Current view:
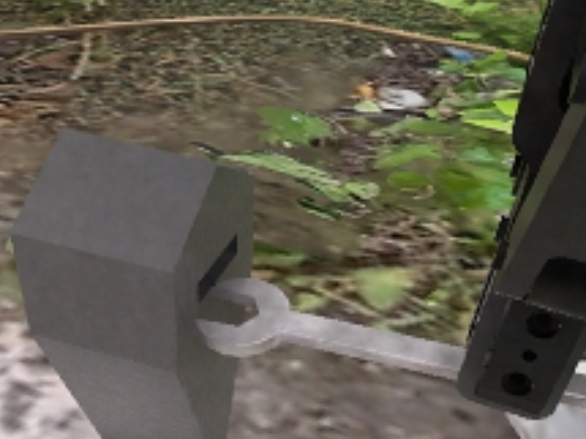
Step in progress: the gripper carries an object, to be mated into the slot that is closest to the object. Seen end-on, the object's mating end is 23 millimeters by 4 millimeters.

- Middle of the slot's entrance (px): (218, 267)
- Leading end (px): (203, 307)
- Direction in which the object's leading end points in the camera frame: [-0.97, -0.21, 0.15]
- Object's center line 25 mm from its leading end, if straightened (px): (301, 332)
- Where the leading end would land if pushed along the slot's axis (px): (195, 305)
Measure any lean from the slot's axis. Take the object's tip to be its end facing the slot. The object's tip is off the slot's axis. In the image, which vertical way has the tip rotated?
Down
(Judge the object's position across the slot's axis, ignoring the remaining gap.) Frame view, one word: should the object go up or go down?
up
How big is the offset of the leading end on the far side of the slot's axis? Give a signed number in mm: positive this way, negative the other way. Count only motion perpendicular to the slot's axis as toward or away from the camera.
-9.6
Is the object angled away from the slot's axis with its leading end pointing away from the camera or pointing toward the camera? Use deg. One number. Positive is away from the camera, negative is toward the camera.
0
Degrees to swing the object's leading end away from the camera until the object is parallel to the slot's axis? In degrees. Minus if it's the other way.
0
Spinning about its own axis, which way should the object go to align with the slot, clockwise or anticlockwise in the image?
It should go clockwise.
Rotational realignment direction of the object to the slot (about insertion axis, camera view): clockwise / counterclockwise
clockwise
